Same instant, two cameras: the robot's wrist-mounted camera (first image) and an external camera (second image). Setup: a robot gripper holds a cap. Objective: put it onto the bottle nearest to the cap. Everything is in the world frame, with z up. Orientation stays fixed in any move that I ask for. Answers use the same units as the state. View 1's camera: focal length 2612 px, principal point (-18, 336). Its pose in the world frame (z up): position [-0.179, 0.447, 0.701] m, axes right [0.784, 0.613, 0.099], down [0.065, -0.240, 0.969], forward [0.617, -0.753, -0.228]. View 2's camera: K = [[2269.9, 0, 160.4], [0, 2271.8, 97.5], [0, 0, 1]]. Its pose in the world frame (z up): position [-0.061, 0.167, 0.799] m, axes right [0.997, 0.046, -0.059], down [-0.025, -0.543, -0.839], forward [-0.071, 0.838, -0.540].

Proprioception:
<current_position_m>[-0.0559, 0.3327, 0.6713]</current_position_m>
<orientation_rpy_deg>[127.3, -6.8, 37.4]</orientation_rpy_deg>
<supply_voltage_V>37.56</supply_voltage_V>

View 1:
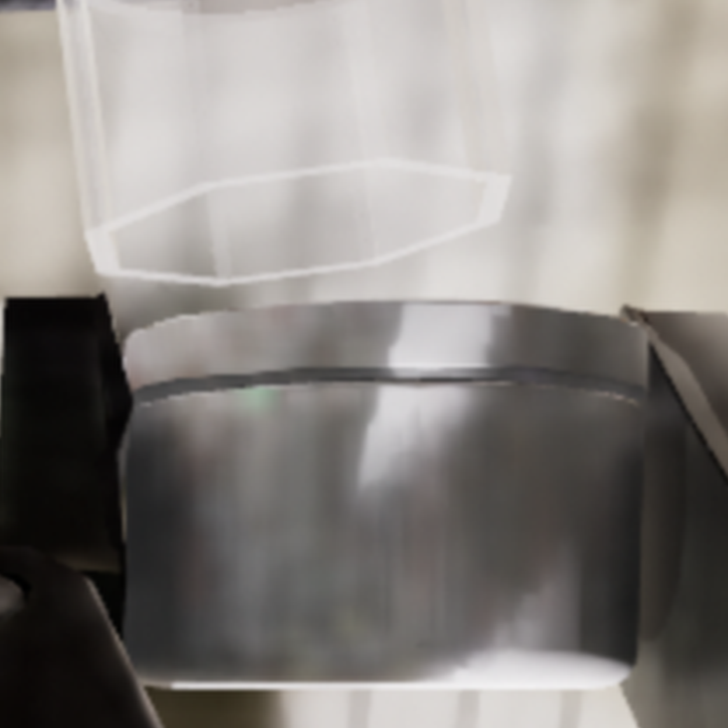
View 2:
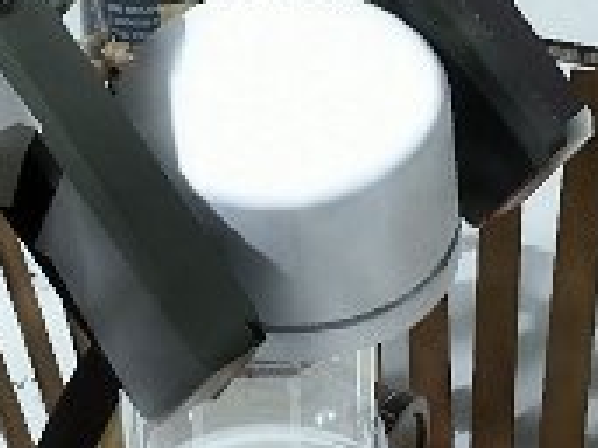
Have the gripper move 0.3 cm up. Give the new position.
[-0.0559, 0.3327, 0.6743]
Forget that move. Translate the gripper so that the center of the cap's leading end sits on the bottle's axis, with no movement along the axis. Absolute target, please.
[-0.0608, 0.3317, 0.6713]
